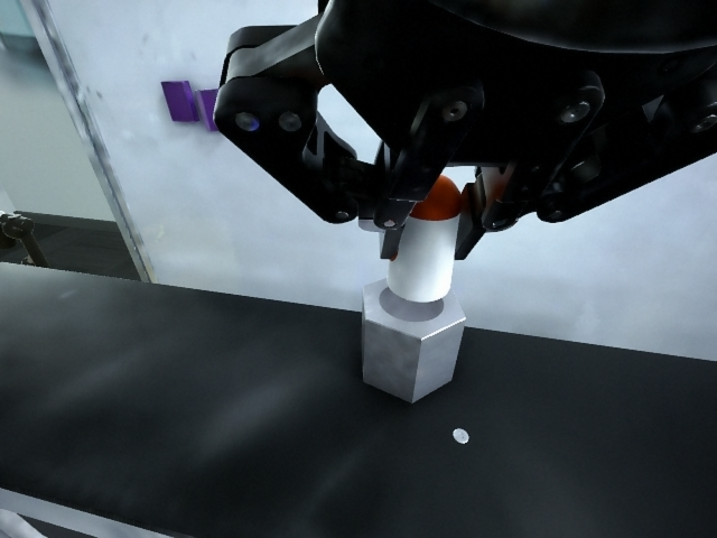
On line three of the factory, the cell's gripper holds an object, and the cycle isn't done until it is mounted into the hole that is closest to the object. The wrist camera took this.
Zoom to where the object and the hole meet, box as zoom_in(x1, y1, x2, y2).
zoom_in(310, 160, 540, 390)
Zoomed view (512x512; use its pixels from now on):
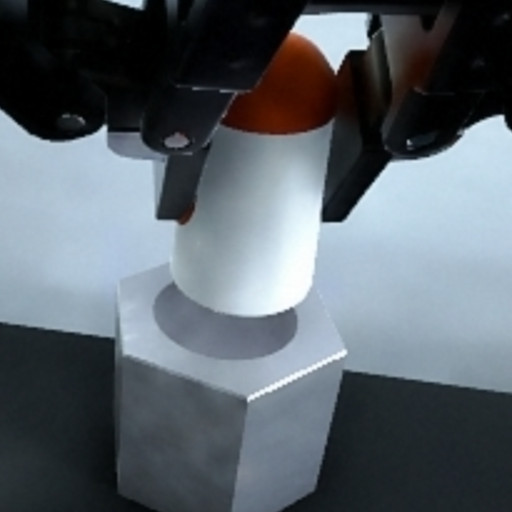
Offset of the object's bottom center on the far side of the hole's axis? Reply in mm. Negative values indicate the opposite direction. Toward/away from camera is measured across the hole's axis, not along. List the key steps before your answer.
Bottom at [239, 272], hole at [224, 312]
Gap along the axis ≈ 8.3 mm
Pushed straight in, it lands at [235, 300]
Its miss has a component of 14.1 px to the far side
Scale that way ≈ 2.41 px/mm
Offset = 14.1 / 2.41 = 5.9 mm
Answer: 5.9
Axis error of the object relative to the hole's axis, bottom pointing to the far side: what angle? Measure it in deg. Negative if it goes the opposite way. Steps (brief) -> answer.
Bottom at [239, 272]
50 mm back along its center line: [267, 76]
If it were straight, that would be at [265, 70]
The difference has a component of 5.8 px to the near side
At about 1.58 px/mm, that's 5.8 / 1.58 = 3.7 mm
Its back end leans asin(3.7 / 50) = 4° that way, so its bottom points to the far side
Answer: 4
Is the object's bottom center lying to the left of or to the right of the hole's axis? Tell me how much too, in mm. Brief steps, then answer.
Bottom at [239, 272], hole at [224, 312]
Gap along the axis ≈ 8.3 mm
Pushed straight in, it lands at [235, 300]
Its miss has a component of 9.5 px right
Scale that way ≈ 4.16 px/mm
Offset = 9.5 / 4.16 = 2.3 mm
Answer: 2.3 mm right
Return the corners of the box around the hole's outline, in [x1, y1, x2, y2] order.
[153, 272, 298, 360]
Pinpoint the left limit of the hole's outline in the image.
[153, 303]
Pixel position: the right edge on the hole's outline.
[298, 322]
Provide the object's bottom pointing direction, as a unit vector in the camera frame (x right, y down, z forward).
[-0.01, 0.81, 0.59]
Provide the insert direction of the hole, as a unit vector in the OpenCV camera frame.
[-0.01, 0.85, 0.53]
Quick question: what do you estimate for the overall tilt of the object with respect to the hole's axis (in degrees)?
4
